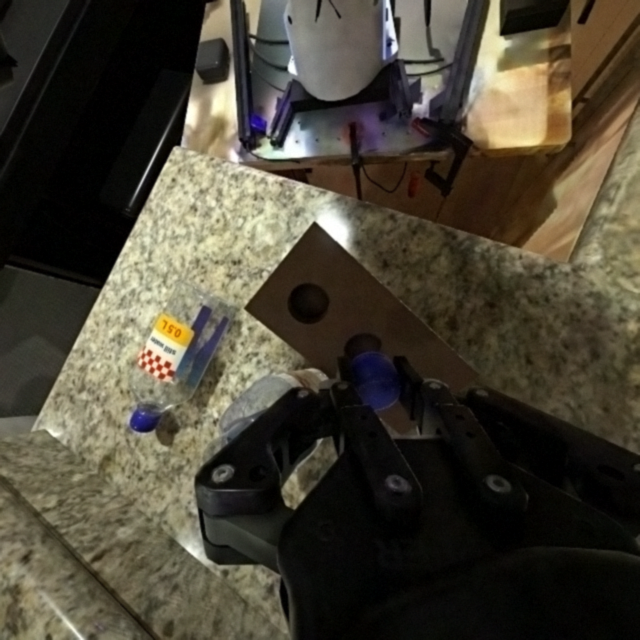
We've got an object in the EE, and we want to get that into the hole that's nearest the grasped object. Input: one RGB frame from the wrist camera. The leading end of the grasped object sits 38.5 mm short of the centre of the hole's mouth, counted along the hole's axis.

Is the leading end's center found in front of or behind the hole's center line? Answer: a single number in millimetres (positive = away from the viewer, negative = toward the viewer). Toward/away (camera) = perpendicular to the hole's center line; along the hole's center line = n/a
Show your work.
Leading end at (369, 369), hole at (364, 351)
Gap along the axis ≈ 38.5 mm
Pushed straight in, it lands at (363, 344)
Its miss has a component of 6.8 px toward the viewer
Scale that way ≈ 1.15 px/mm
Offset = 6.8 / 1.15 = 5.9 mm
So: -5.9
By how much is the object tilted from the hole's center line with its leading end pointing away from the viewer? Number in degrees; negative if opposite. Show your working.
Leading end at (369, 369)
20 mm back along its center line: (375, 390)
If it were straight, that would be at (374, 386)
The difference has a component of 5.1 px away from the viewer
At about 1.5 px/mm, that's 5.1 / 1.5 = 3.4 mm
Its rear end leans asin(3.4 / 20) = 10° that way, so its leading end points toward the viewer
So: -10
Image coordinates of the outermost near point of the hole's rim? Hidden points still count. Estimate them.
(359, 333)
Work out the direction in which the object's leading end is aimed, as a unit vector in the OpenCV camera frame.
[0.00, -0.46, 0.89]
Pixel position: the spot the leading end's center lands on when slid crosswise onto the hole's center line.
(370, 377)
